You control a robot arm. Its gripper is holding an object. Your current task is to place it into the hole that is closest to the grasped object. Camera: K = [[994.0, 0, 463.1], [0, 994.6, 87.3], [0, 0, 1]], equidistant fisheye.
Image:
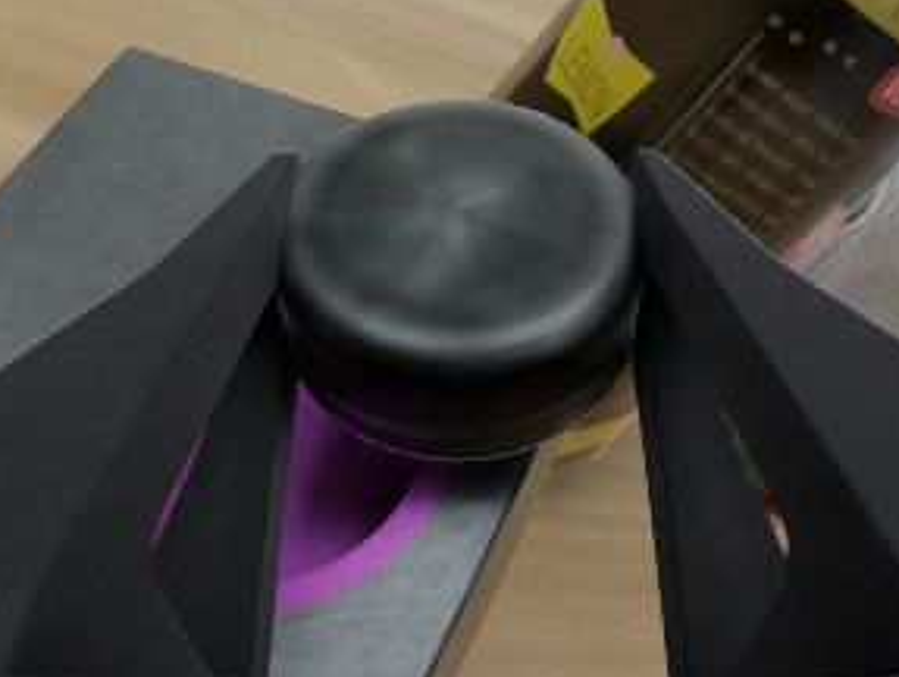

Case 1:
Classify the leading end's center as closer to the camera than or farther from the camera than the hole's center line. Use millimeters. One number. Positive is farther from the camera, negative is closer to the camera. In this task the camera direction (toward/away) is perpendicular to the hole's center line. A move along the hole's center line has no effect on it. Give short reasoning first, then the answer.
Leading end at (460, 312), hole at (246, 412)
Gap along the axis ≈ 10.8 mm
Pushed straight in, it lands at (462, 357)
Its miss has a component of 6.9 px farther from the camera
Scale that way ≈ 6.77 px/mm
Offset = 6.9 / 6.77 = 1.0 mm
Answer: 1.0
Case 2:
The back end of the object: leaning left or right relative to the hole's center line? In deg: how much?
right, 2°
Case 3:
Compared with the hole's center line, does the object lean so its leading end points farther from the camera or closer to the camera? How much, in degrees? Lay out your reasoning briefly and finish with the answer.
If it were straight, the object would be seen about 33° from end-on
It's seen about 38° from end-on
Its back end leans 38 - 33 = 5° farther from the camera, so its leading end points closer to the camera
Answer: closer, 5°
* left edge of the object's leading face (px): (287, 346)
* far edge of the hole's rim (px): (225, 269)
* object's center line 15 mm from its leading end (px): (458, 227)
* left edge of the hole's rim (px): (74, 444)
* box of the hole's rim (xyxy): [74, 266, 428, 585]
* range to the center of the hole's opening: 12.9 cm
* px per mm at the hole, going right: 7.8
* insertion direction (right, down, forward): [0.03, 0.72, 0.69]
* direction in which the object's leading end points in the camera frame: [0.01, 0.78, 0.63]
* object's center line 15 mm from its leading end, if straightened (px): (456, 236)
